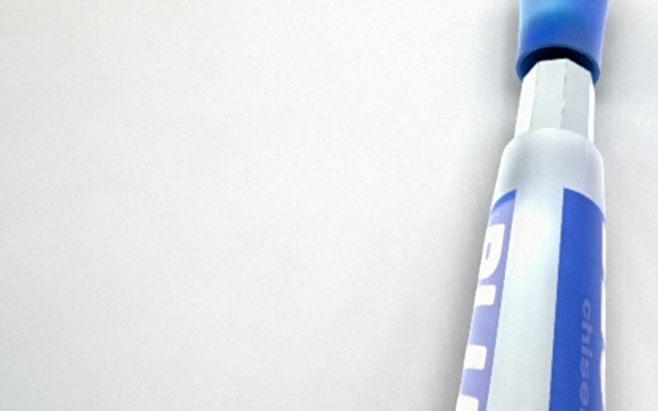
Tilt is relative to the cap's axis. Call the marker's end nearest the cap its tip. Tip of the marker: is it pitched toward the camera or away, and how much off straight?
Away, 12°

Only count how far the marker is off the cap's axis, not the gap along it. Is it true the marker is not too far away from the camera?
Yes

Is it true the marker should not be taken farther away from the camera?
No
